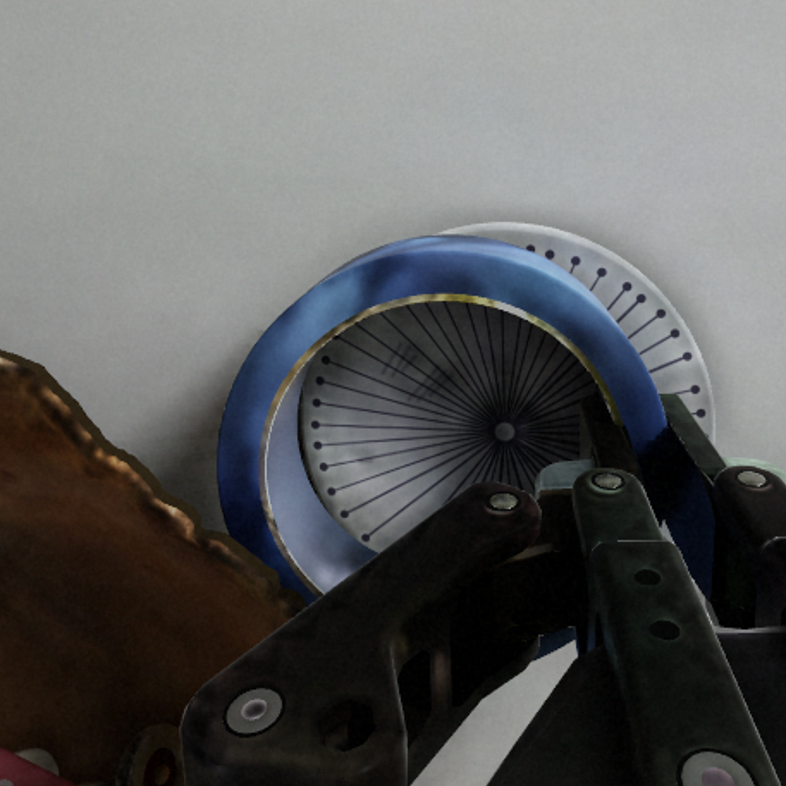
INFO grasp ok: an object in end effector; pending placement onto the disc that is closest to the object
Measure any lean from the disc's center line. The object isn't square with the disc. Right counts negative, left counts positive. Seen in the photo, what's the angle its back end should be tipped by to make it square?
4°

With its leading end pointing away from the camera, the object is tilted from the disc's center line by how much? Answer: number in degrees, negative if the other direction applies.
+1

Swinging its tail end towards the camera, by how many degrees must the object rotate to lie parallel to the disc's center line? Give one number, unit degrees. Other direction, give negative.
-1
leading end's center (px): x=449, y=429
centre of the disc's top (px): x=503, y=432
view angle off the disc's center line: 24°
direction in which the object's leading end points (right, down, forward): [-0.01, -0.15, 0.99]
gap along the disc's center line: 4.7 mm
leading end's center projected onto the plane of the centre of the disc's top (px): x=452, y=421
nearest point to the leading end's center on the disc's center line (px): x=502, y=440
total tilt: 5°
